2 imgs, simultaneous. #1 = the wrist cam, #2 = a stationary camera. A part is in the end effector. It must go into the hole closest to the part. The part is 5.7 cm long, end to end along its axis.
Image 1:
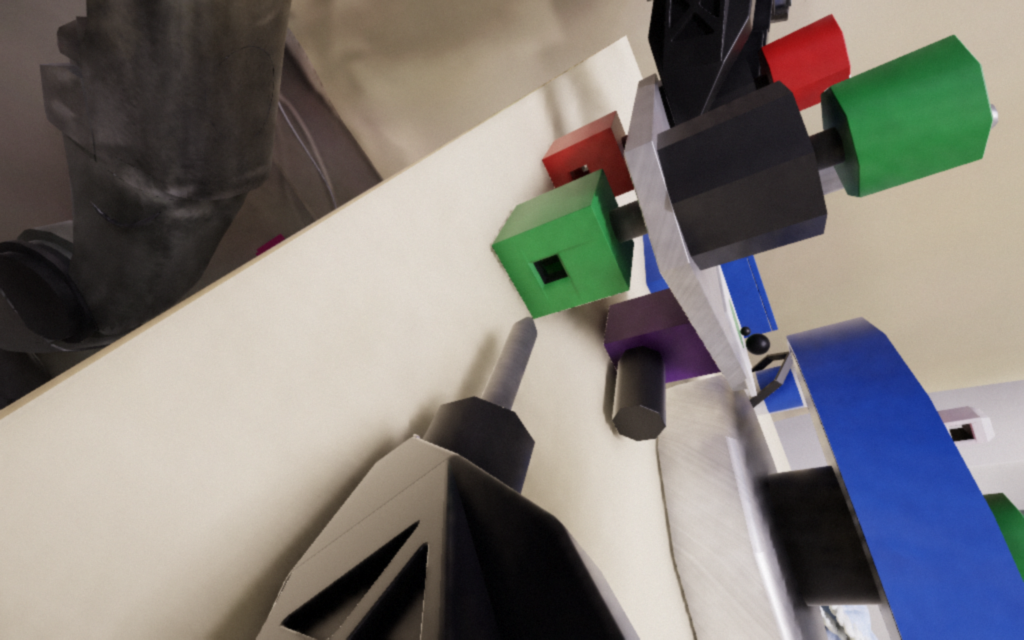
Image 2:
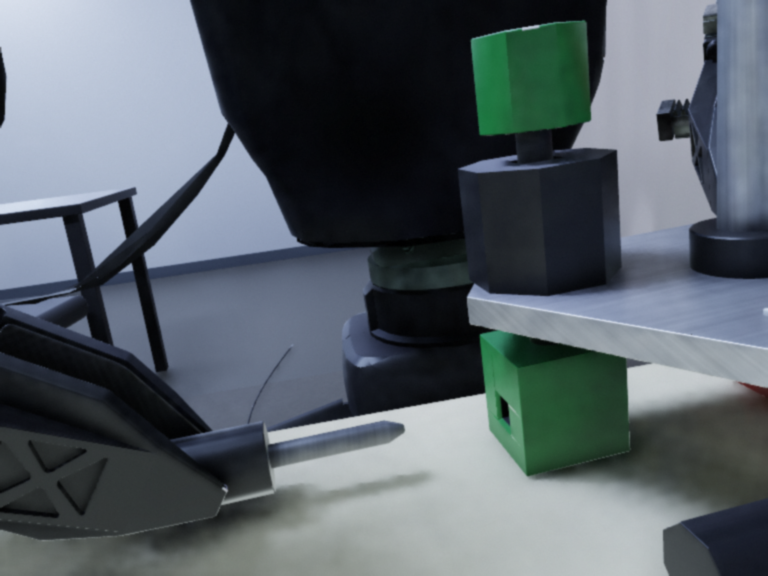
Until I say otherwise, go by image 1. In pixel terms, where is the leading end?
(528, 320)
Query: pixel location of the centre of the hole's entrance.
(549, 270)
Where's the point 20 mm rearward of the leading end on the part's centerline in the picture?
(501, 390)
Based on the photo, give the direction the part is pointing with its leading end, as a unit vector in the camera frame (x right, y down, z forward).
[0.25, -0.55, 0.80]
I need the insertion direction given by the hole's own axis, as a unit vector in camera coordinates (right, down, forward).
[0.25, -0.56, 0.79]
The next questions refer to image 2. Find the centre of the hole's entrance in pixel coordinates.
(504, 412)
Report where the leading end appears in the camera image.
(404, 428)
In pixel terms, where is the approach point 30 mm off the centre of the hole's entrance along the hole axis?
(372, 441)
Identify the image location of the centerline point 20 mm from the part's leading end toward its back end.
(313, 447)
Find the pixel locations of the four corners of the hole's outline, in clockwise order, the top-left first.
(497, 393), (507, 404), (510, 431), (500, 419)
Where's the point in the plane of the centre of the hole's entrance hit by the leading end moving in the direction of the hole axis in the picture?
(501, 406)
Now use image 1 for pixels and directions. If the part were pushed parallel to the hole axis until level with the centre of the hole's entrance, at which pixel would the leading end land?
(550, 265)
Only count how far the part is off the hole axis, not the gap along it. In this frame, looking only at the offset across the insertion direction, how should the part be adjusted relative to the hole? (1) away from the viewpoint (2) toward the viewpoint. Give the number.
1
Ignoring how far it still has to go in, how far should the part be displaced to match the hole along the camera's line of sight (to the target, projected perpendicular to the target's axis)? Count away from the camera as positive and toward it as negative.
+1.5 mm
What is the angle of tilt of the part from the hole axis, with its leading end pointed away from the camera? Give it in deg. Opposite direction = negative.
1
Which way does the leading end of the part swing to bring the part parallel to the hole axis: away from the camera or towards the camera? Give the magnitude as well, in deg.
1 deg towards
